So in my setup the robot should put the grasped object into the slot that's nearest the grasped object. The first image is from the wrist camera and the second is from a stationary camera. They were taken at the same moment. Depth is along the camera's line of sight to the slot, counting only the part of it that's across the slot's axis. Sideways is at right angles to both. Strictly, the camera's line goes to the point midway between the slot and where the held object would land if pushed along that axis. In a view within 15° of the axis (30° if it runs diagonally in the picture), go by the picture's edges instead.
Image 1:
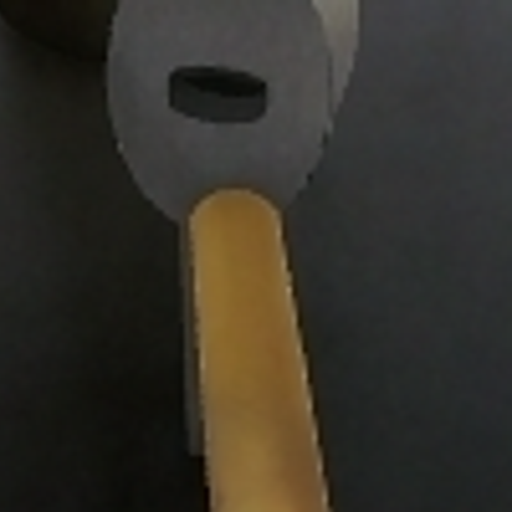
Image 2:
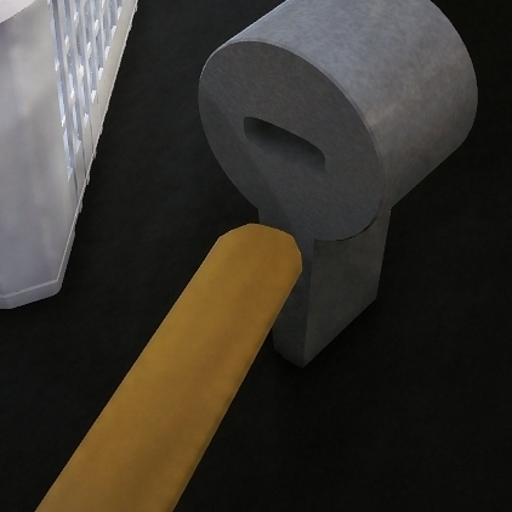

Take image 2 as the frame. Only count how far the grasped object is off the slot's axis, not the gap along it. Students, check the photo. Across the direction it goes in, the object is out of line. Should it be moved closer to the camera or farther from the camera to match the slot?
Closer
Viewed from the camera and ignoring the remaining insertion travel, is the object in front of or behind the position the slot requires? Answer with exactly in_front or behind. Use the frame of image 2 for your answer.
behind
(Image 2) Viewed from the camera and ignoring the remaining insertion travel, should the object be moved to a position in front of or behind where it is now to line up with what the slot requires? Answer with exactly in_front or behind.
in_front
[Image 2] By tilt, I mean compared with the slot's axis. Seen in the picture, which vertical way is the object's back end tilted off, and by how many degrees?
Down, 15°
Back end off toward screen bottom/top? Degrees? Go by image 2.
Toward screen bottom, 15°
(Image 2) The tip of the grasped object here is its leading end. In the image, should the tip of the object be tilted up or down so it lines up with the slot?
down
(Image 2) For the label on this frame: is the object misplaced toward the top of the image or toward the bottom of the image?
Bottom
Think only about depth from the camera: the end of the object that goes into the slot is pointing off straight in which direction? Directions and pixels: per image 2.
Away from the camera
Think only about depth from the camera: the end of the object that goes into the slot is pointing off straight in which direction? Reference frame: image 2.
Away from the camera
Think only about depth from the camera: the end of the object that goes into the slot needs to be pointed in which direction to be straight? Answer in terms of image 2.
Toward the camera
